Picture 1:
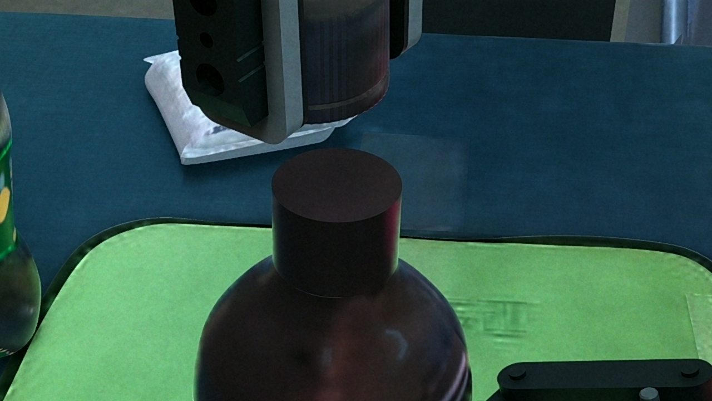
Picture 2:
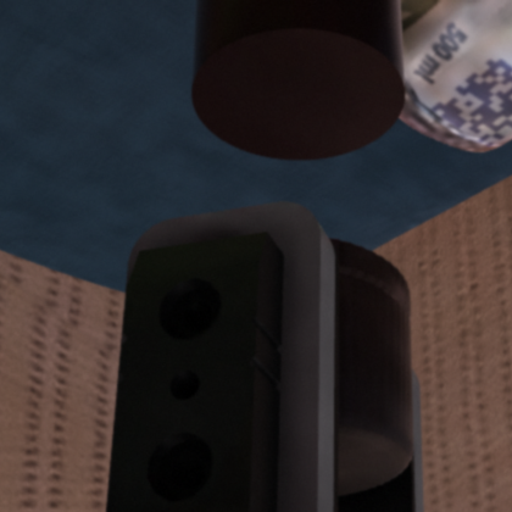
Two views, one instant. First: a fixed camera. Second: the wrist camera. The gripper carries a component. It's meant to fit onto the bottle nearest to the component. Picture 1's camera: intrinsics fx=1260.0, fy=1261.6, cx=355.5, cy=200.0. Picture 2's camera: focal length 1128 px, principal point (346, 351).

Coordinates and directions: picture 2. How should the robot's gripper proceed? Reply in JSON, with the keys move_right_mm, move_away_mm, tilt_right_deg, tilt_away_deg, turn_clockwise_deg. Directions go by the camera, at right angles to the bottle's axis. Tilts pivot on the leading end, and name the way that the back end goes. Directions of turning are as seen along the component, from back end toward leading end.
{"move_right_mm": 2.1, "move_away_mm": -5.8, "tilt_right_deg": 0, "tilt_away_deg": -1, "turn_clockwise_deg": 0}
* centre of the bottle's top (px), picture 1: (336, 183)
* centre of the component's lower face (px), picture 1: (307, 82)
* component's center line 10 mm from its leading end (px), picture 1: (306, 38)
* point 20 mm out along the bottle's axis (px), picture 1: (337, 102)
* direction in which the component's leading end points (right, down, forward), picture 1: [0.00, 0.81, 0.59]
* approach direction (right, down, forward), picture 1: [-0.01, 0.82, 0.58]
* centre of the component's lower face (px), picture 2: (279, 294)
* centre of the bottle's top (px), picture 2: (298, 100)
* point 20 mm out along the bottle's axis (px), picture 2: (297, 234)
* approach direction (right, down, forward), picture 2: [-0.01, -0.91, 0.41]
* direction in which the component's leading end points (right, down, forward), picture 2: [-0.01, -0.92, 0.40]
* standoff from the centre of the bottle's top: 0.0254 m
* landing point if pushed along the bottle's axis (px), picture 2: (282, 126)
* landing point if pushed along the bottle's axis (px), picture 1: (308, 187)
